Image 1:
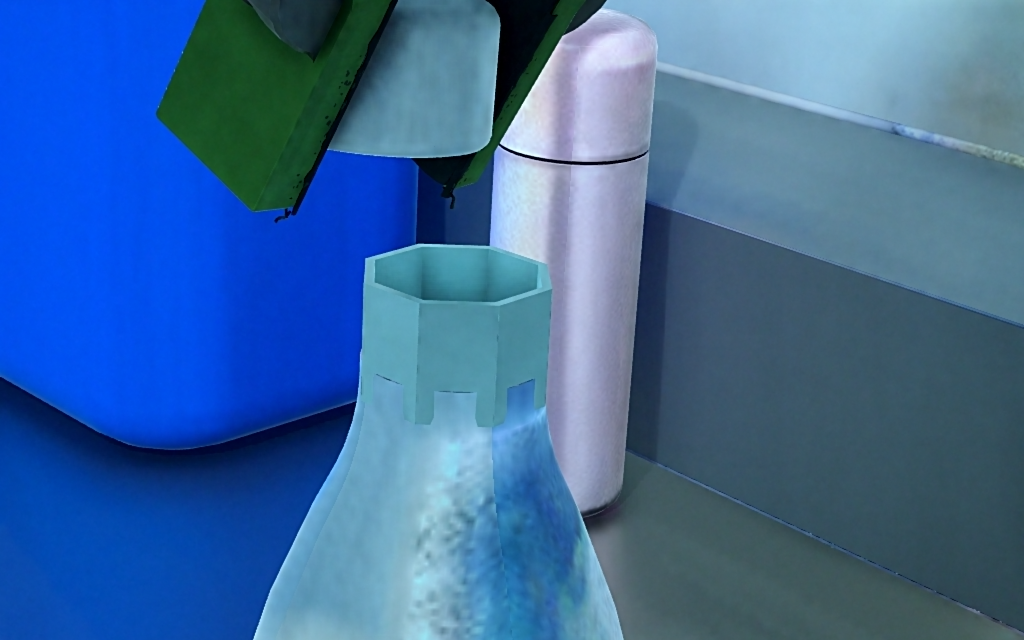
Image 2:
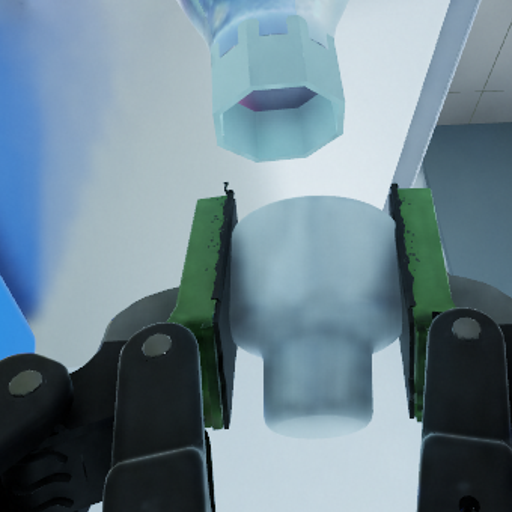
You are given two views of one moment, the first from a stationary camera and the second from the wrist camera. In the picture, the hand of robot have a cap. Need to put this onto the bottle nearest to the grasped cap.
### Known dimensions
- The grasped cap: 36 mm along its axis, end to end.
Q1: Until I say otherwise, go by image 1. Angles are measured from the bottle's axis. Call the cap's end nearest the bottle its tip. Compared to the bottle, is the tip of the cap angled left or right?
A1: Left.

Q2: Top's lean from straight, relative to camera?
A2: 5° away from the camera.

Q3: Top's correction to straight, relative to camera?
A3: 5° toward the camera.

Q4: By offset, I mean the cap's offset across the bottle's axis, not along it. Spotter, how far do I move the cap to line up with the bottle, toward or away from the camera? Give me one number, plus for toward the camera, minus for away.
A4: +5 mm

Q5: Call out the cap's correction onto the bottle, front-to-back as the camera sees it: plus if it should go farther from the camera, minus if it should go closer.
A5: -5 mm

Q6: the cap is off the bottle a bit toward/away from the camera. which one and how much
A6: away, 5 mm

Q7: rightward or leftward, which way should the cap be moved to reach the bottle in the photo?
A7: rightward

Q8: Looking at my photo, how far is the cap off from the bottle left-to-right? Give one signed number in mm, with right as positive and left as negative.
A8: -13 mm
